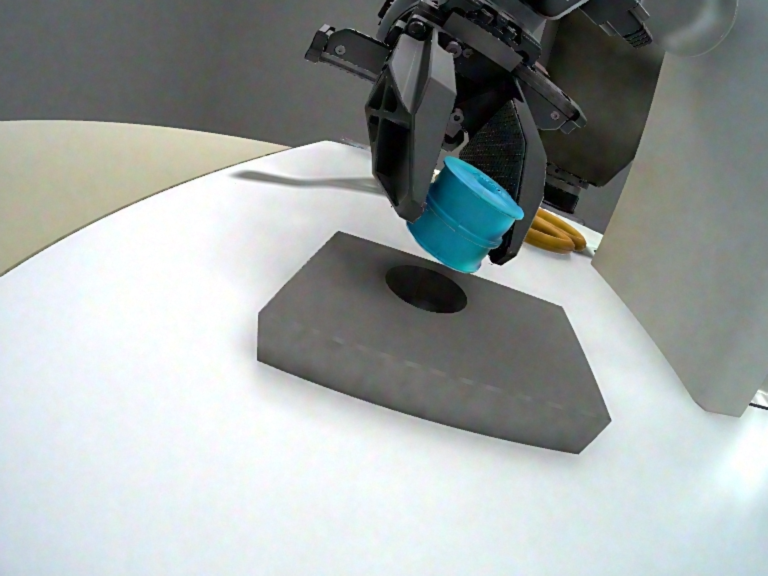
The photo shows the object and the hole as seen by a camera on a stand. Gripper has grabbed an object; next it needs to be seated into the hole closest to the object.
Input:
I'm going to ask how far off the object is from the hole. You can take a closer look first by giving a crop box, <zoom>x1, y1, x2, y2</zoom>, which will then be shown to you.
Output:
<zoom>320, 110, 530, 320</zoom>
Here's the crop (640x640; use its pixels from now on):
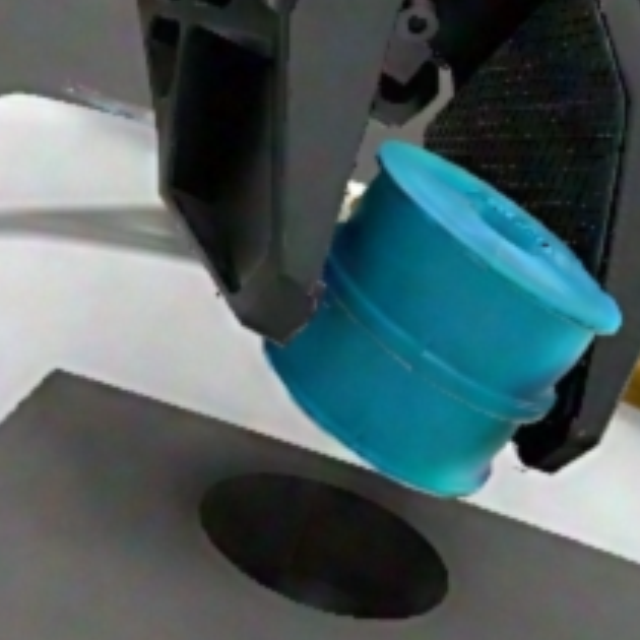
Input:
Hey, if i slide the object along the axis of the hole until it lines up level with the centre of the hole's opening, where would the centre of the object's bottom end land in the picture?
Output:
(326, 539)
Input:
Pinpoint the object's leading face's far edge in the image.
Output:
(397, 352)
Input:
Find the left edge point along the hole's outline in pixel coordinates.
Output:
(203, 493)
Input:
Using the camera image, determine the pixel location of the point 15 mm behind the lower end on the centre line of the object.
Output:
(495, 243)
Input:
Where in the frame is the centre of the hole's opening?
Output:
(326, 539)
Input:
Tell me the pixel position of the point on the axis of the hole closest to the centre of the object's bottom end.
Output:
(378, 398)
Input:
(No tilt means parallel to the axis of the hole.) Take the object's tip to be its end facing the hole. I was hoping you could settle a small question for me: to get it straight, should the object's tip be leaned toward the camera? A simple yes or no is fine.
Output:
Yes
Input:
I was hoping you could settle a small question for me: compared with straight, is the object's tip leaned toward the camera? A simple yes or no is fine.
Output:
No
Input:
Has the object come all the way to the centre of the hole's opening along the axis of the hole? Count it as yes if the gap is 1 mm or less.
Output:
no
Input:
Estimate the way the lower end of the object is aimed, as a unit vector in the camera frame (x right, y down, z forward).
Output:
[-0.47, 0.66, 0.59]
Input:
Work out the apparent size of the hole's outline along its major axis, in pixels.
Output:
264 px
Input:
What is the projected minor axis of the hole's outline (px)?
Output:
123 px
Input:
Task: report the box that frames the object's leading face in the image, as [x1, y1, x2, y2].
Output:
[260, 310, 486, 497]
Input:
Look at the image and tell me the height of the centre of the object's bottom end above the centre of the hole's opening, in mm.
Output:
13 mm
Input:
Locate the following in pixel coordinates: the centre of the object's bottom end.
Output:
(378, 398)
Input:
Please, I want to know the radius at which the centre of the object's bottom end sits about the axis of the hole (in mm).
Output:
0 mm
